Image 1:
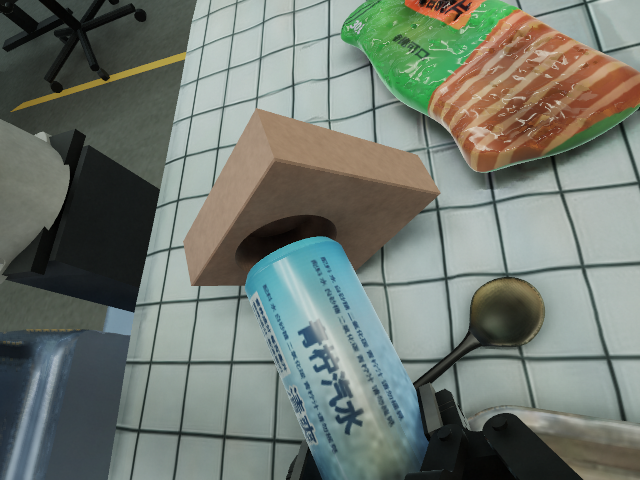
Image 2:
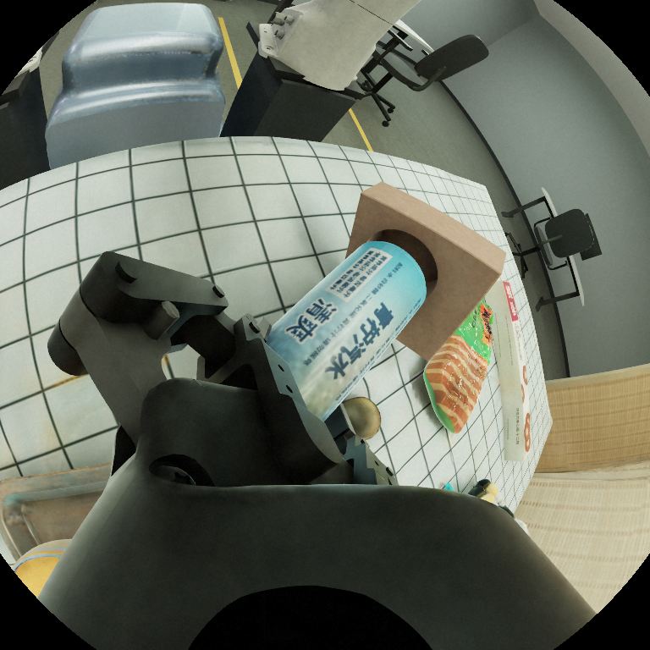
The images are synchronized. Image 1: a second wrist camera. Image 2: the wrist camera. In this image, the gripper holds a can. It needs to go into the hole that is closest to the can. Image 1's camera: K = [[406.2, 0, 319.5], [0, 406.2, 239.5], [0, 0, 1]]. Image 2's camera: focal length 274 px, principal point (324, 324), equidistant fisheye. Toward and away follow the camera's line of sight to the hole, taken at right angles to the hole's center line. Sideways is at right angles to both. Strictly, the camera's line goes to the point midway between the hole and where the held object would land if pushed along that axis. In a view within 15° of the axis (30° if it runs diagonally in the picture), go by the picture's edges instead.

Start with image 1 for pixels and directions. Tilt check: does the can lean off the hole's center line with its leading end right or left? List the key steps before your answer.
Leading end at (290, 260)
50 mm back along its center line: (332, 352)
If it were straight, that would be at (321, 353)
The difference has a component of 11.6 px right
At about 2.18 px/mm, that's 11.6 / 2.18 = 5.3 mm
Its rear end leans asin(5.3 / 50) = 6° that way, so its leading end points left
Answer: left
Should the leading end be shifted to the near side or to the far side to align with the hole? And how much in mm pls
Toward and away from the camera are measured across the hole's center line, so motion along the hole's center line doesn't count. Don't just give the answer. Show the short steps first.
Image 1: leading end at (290, 260), hole at (287, 247)
Image 2: leading end at (393, 272), hole at (398, 267)
Let g be the gap along the axis, d the offset away from image 1's camera, and s the offset to the right in image 1
s ≈ -0.6 mm
In image 1 it looks 6.7 mm out along the axis: 0.87 g + 0.5 d = 6.7
In image 2 it looks -0.3 mm across the axis (right is positive): -0.61 d + 0.79 s = -0.3
Solving: g = 7.9 mm, d = -0.3 mm
Answer: far side, 0.3 mm
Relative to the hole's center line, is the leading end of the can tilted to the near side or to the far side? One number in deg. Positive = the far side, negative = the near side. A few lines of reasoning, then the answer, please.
If it were straight, the can would be seen about 62° from end-on
It's seen about 72° from end-on
Its rear end leans 72 - 62 = 10° to the far side, so its leading end points to the near side
Answer: -10
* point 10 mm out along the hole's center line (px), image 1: (292, 263)
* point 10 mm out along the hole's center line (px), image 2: (392, 275)
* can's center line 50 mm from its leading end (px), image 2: (344, 325)
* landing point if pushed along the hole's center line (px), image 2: (398, 266)
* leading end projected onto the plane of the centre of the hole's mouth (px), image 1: (286, 247)
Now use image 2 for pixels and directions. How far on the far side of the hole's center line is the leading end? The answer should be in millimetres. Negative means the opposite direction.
-0.6
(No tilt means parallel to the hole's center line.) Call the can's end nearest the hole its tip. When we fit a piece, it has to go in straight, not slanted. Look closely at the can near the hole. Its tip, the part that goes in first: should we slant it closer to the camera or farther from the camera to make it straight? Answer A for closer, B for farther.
B
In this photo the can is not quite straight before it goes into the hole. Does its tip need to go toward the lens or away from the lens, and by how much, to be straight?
Away from the lens, 12°
